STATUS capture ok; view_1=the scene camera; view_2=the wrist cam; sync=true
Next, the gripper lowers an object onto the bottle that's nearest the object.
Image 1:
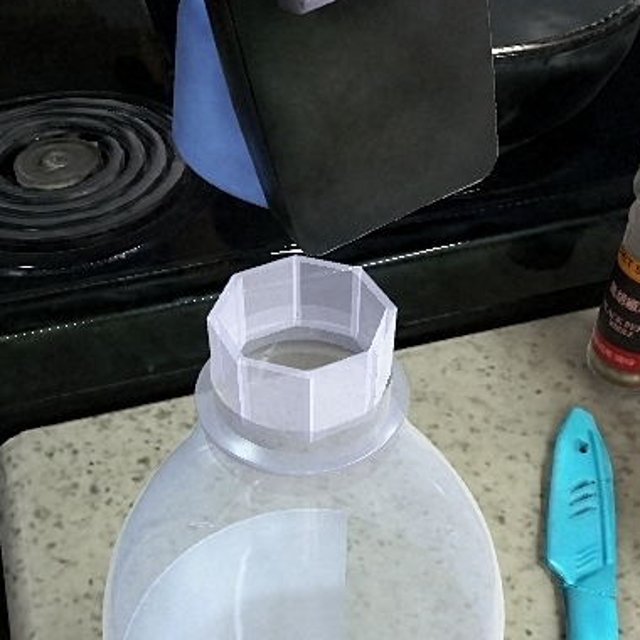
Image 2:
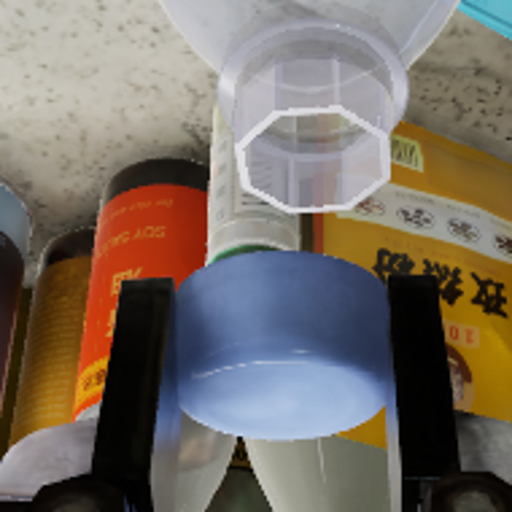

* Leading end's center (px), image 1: (315, 142)
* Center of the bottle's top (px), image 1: (302, 312)
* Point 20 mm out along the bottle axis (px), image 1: (301, 188)
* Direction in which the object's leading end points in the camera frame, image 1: [-0.12, 0.69, 0.71]
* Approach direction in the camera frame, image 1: [0.00, 0.66, 0.75]
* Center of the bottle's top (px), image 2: (313, 162)
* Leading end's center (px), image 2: (282, 305)
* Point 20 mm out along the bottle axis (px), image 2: (315, 258)
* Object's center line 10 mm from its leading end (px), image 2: (282, 367)
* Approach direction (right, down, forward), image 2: [-0.01, -0.76, 0.65]
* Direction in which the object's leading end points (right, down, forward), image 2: [-0.01, -0.84, 0.55]
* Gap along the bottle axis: 29 mm
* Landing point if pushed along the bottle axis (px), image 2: (282, 161)
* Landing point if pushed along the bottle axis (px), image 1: (314, 335)

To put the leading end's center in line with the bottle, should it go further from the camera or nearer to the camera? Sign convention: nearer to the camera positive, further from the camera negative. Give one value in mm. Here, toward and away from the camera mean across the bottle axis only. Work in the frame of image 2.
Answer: 0

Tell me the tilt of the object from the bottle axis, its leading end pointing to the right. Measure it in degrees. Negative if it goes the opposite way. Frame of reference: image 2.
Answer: 0

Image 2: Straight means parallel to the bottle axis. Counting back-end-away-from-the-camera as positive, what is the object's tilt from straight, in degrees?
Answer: 8 degrees

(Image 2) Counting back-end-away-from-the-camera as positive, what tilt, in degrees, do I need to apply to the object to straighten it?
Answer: -8 degrees

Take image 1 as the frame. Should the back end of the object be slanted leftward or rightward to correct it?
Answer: It should be slanted leftward.

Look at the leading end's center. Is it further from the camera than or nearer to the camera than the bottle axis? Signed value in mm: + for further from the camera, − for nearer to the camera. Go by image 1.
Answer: -5

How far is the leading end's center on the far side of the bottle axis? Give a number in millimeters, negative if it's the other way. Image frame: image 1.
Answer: -5
